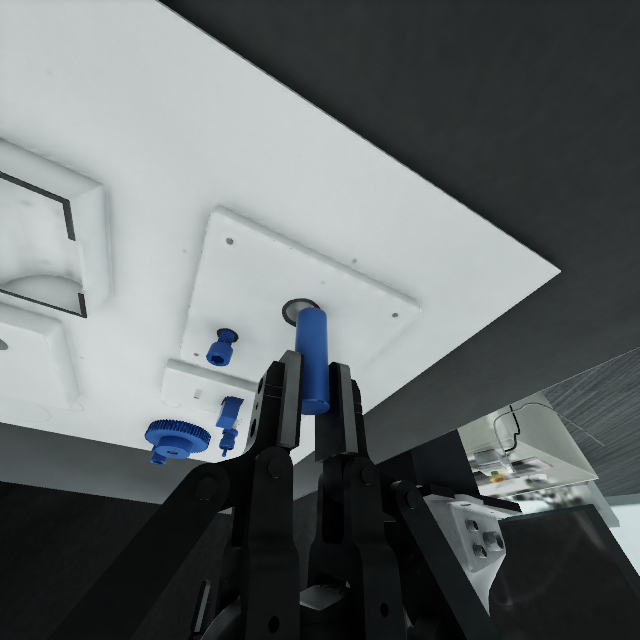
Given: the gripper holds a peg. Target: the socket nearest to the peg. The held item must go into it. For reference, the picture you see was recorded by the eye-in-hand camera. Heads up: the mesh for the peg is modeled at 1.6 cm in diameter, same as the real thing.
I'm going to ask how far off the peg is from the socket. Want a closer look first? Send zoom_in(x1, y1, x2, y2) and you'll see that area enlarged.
zoom_in(250, 280, 410, 440)
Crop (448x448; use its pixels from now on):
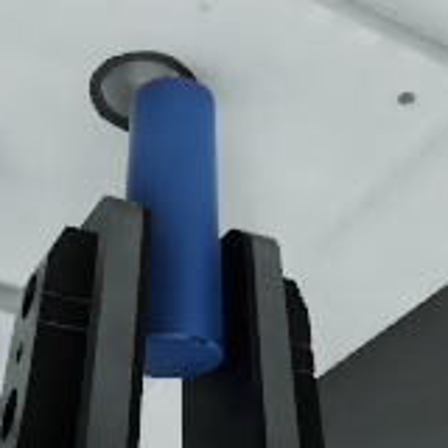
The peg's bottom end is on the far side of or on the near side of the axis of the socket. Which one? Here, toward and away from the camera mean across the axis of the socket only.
near side
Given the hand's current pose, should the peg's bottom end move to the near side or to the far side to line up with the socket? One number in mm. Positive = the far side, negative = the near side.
2
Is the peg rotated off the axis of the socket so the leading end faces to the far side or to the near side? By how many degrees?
near side, 5°
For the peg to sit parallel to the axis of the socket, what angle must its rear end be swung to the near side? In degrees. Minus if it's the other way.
5
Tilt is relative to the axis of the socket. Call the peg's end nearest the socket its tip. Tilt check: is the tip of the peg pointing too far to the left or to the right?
left
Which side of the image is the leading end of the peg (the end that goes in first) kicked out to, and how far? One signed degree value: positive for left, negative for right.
3°
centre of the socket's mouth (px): (144, 94)
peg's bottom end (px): (173, 103)
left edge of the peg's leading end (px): (131, 100)
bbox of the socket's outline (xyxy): [101, 60, 188, 125]
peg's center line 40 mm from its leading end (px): (169, 298)
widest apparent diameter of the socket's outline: 88 px
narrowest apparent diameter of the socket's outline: 65 px
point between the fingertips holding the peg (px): (167, 281)
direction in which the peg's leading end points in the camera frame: [0.00, -0.76, 0.65]
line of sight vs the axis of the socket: 42°
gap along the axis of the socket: 4 mm
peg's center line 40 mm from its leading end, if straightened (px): (158, 284)
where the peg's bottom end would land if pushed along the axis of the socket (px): (174, 90)
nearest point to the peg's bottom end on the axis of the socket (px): (143, 108)
